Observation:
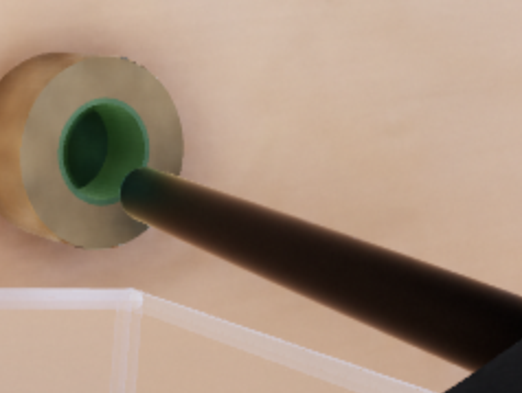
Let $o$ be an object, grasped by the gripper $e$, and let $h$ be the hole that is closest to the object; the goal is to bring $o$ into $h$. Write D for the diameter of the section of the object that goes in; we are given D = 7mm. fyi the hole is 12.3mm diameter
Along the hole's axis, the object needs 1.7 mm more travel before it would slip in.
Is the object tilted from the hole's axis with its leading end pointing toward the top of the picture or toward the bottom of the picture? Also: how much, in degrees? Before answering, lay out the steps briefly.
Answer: Leading end at (136, 190)
50 mm back along its center line: (368, 285)
If it were straight, that would be at (376, 243)
The difference has a component of 43.6 px toward the bottom of the picture
At about 10.39 px/mm, that's 43.6 / 10.39 = 4.2 mm
Its back end leans asin(4.2 / 50) = 5° that way, so its leading end points toward the top of the picture
Answer: Up, 5°
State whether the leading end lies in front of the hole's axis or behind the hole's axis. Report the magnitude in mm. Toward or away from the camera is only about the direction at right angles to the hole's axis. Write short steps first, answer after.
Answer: Leading end at (136, 190), hole at (104, 151)
Gap along the axis ≈ 1.7 mm
Pushed straight in, it lands at (130, 189)
Its miss has a component of 32.4 px away from the viewer
Scale that way ≈ 6.57 px/mm
Offset = 32.4 / 6.57 = 4.9 mm
Answer: Behind, 4.9 mm
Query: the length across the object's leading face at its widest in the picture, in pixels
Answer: 52 px
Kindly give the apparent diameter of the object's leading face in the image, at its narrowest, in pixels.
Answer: 43 px
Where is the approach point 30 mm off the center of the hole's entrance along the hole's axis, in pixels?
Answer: (227, 173)
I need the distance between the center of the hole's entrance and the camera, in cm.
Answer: 19.5 cm
